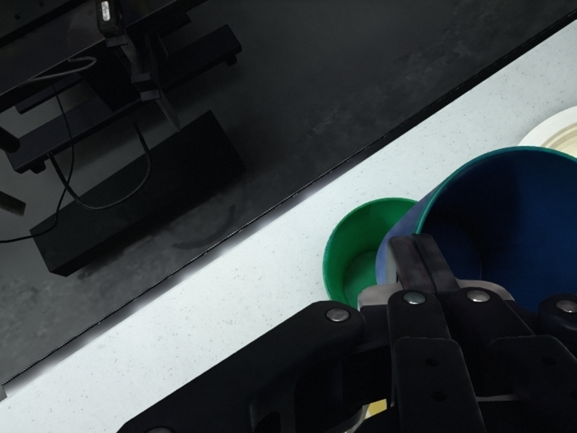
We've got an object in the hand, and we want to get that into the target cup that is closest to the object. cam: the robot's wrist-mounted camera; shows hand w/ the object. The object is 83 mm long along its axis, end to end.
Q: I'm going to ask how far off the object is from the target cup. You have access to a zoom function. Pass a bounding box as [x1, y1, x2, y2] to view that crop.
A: [247, 103, 577, 433]
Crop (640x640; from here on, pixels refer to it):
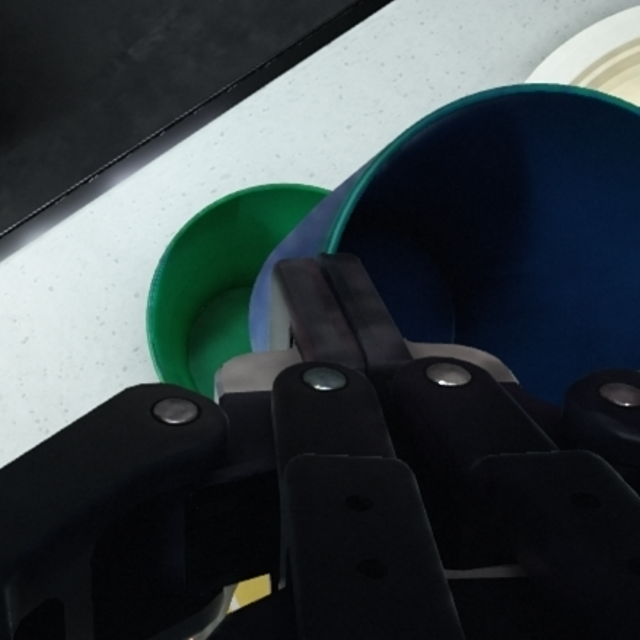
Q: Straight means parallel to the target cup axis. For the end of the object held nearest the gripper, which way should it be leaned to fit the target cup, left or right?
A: left
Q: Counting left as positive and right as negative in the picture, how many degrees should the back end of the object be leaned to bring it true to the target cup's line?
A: 10°
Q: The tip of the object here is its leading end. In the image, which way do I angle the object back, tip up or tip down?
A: Tip down
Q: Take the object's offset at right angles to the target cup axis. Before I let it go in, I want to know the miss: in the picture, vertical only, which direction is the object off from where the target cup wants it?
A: Down
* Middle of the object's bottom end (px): [353, 322]
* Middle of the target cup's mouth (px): [290, 320]
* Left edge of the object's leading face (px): [247, 323]
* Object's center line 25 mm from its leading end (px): [398, 323]
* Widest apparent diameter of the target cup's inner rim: 282 px
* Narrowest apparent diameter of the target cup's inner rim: 268 px
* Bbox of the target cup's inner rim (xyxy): [151, 188, 429, 462]
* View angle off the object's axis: 22 degrees
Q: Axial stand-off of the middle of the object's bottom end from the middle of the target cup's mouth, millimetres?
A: Unclear when looking along the axis: about 23 to 54 mm. A side view would settle it.
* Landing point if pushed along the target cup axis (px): [322, 342]
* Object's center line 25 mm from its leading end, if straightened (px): [377, 305]
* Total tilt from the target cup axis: 13 degrees
